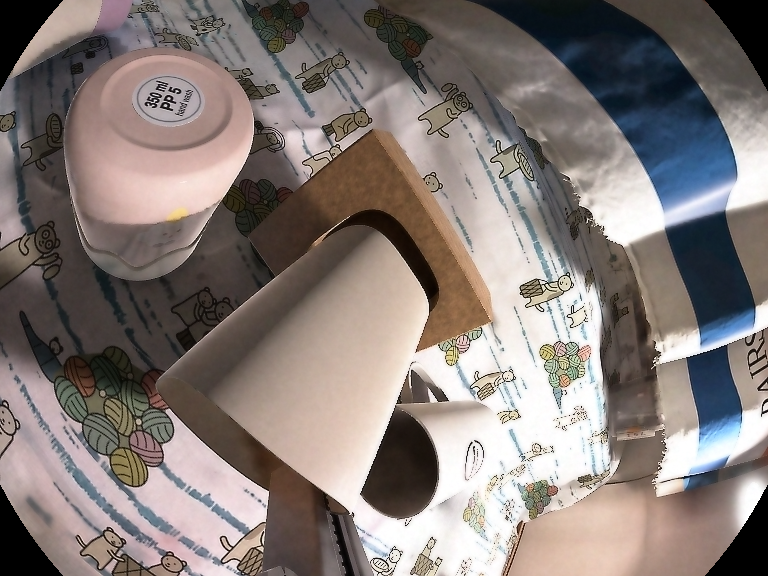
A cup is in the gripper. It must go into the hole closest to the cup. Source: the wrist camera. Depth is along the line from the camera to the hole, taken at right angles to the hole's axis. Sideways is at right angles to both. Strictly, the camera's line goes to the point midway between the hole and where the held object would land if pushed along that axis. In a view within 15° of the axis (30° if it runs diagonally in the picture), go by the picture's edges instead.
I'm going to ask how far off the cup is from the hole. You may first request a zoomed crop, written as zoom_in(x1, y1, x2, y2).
zoom_in(140, 160, 530, 550)
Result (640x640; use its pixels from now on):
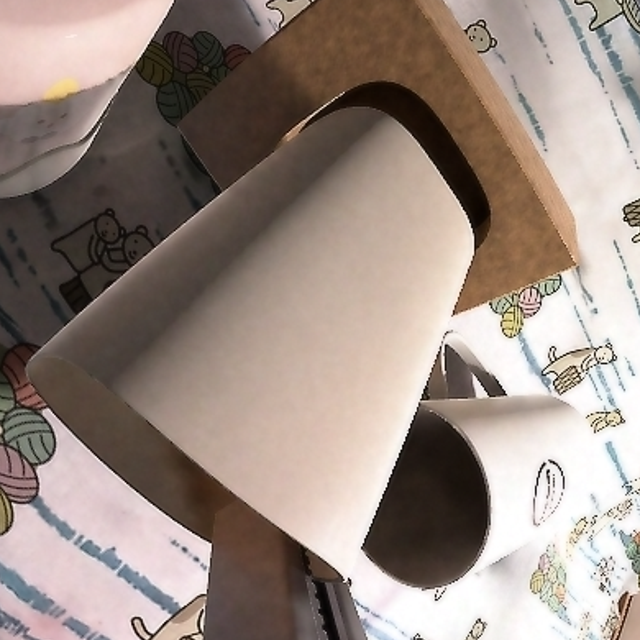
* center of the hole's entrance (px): (373, 197)
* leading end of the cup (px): (363, 211)
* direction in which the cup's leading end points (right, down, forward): [0.34, -0.52, 0.79]
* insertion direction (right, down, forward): [0.26, -0.44, 0.86]
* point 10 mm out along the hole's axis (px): (363, 210)
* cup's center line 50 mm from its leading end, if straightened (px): (297, 302)
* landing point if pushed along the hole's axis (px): (368, 205)

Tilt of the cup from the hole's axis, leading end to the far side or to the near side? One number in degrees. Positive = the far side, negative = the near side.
-7.5

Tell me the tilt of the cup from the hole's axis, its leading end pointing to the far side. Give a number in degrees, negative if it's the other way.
-7.5

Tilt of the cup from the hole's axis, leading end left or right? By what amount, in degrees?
right, 0.6°

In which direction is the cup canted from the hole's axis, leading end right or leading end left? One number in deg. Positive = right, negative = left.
+0.6

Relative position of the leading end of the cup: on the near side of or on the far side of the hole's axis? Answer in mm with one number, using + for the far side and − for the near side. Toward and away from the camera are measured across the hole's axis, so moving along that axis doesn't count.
+3.9
